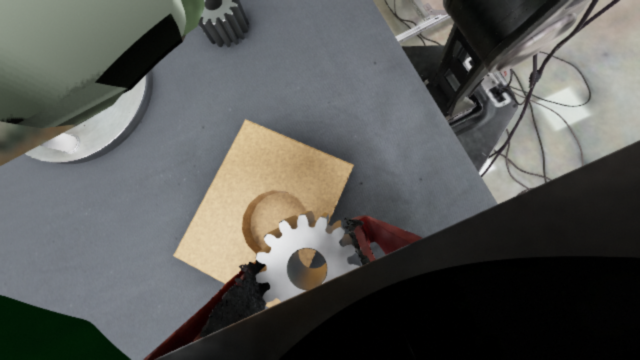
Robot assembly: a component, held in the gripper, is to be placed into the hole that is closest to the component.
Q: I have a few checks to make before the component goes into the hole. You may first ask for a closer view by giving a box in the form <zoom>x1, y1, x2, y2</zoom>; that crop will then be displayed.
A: <zoom>160, 60, 460, 360</zoom>
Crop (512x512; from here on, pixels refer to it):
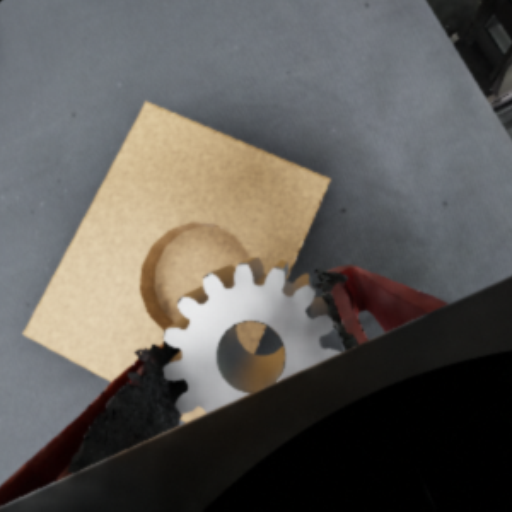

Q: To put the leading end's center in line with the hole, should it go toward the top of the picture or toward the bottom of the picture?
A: Up

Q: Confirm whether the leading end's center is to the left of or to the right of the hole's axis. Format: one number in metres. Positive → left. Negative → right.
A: -0.029

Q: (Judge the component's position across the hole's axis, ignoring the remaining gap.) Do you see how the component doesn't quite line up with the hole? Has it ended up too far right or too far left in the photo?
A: It's ended up too far right.

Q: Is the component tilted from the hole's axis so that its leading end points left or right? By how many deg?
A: 1° right

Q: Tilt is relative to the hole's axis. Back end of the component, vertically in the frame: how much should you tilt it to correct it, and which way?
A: 4°, up

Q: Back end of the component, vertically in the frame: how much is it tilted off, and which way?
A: 4°, down
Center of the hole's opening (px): x=196, y=279
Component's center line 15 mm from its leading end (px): x=256, y=343
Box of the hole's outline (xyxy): [140, 222, 253, 339]
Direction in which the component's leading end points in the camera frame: [0.07, 0.09, 0.99]
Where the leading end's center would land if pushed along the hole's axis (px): x=269, y=314
